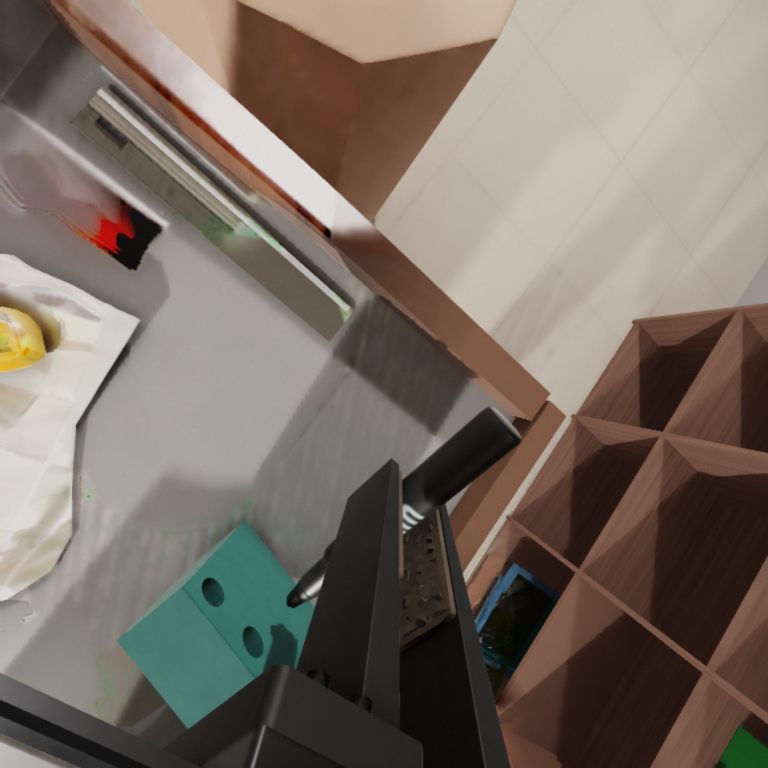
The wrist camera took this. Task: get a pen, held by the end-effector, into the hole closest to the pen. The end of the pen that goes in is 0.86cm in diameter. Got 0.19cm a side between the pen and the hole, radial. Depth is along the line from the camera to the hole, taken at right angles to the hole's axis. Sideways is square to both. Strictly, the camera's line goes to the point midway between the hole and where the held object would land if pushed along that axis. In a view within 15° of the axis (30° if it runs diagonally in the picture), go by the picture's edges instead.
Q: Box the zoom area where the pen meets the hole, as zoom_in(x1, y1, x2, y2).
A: zoom_in(210, 550, 340, 680)
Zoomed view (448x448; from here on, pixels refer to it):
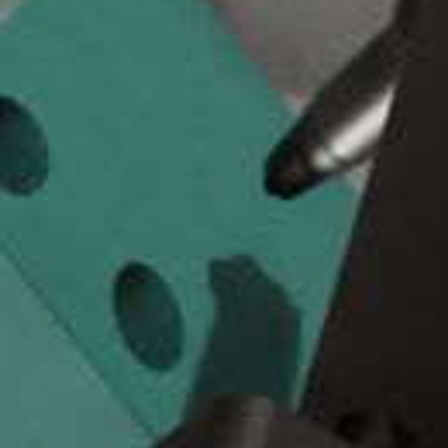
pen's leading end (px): (268, 187)
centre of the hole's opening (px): (149, 315)
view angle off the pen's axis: 40 deg
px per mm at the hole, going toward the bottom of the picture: 9.2
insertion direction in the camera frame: [-0.77, 0.62, -0.15]
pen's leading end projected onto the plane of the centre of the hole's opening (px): (169, 273)
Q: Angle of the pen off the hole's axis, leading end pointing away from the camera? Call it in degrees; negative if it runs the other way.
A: 25
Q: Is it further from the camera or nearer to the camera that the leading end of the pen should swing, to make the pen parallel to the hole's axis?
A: nearer
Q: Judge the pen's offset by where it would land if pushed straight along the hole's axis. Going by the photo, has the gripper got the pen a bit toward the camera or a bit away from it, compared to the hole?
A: A bit away from the camera, 7.5 mm.
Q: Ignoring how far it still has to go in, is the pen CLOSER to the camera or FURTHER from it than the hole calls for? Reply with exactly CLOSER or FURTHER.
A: FURTHER
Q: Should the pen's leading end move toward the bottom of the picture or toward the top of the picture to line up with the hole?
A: down
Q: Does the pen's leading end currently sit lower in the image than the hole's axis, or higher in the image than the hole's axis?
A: higher
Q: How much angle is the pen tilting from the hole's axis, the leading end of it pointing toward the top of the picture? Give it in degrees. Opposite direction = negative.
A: 1
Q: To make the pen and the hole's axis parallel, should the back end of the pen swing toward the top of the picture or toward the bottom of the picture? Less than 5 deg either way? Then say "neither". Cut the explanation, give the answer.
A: neither
